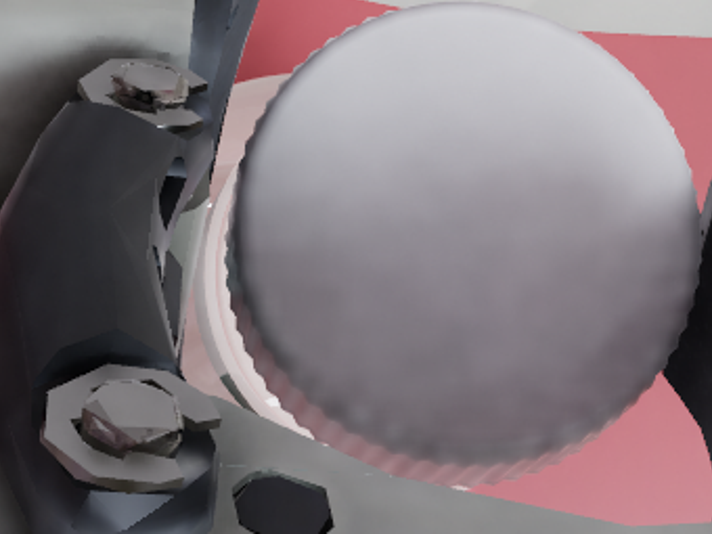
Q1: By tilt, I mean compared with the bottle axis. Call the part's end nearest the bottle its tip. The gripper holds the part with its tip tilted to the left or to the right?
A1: The tip is tilted to the right.

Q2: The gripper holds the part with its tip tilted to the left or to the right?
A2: The tip is tilted to the right.

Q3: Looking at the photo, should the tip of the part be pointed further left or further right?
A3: It should be pointed further left.

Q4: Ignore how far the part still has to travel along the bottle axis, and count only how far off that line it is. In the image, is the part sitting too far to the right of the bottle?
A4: No

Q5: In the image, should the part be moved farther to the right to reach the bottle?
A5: Yes

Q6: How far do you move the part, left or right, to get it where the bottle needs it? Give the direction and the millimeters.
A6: 0.8 mm right

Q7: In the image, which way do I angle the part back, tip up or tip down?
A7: Tip up

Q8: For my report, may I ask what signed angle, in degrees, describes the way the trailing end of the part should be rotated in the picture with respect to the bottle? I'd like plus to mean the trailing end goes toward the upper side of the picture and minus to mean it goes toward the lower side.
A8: -10°
